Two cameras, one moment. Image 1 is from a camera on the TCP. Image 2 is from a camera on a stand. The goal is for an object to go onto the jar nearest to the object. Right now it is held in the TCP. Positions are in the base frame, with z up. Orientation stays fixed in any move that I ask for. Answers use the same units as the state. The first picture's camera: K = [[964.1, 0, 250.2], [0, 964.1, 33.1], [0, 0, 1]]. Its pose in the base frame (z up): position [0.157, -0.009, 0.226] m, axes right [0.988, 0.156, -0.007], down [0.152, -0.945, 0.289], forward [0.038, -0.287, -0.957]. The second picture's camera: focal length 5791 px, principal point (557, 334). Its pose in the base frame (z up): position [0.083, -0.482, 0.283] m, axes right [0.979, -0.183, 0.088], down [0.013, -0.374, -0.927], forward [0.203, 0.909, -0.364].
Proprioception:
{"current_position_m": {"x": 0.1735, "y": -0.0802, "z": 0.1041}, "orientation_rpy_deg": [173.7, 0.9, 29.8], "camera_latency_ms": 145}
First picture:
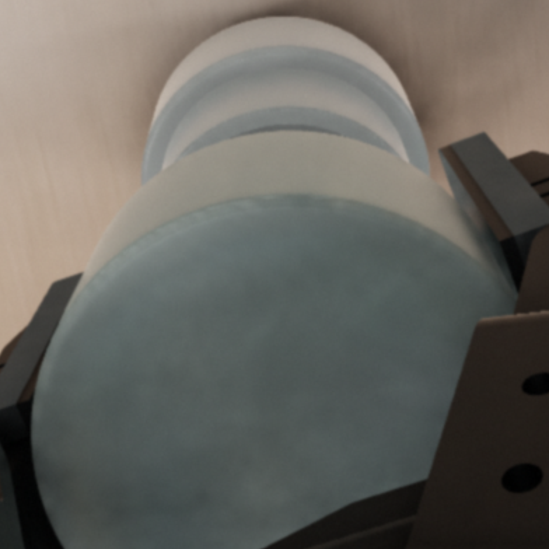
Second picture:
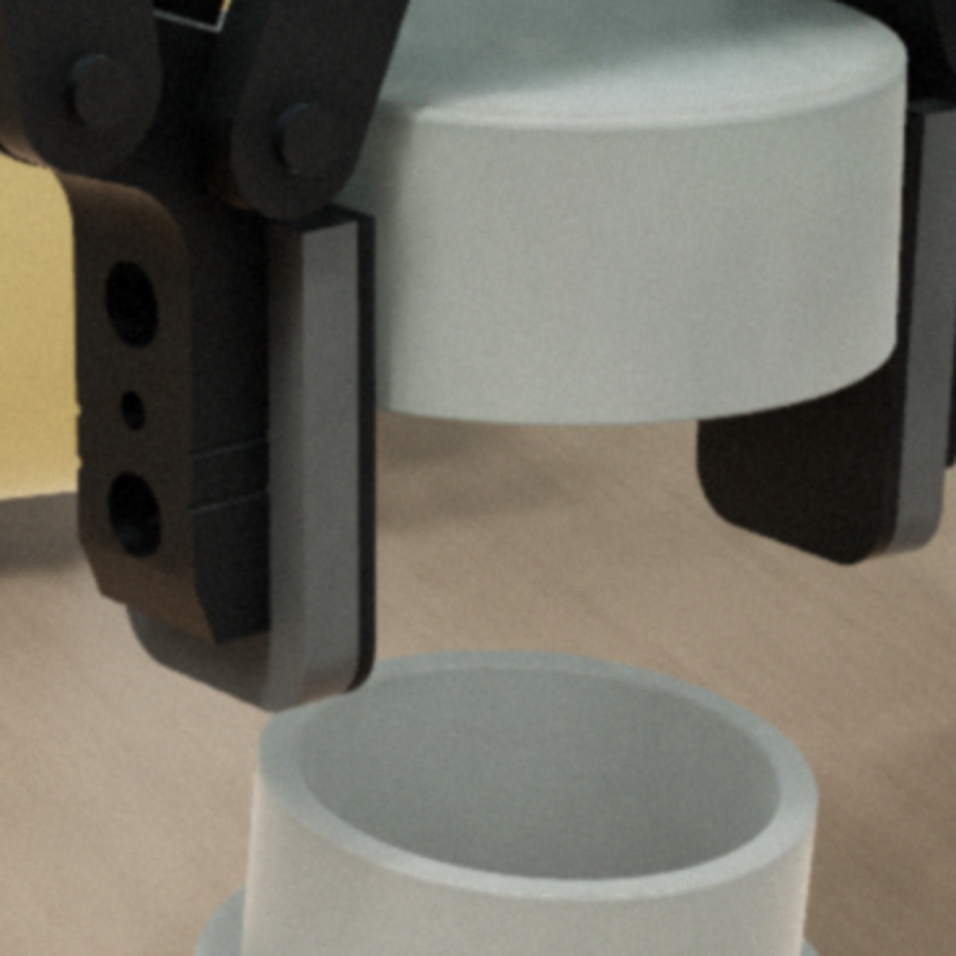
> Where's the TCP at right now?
{"x": 0.1735, "y": -0.0802, "z": 0.1041}

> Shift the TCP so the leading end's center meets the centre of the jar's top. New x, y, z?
{"x": 0.1750, "y": -0.0849, "z": 0.0691}

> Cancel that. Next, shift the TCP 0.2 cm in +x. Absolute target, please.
{"x": 0.1755, "y": -0.0802, "z": 0.1041}
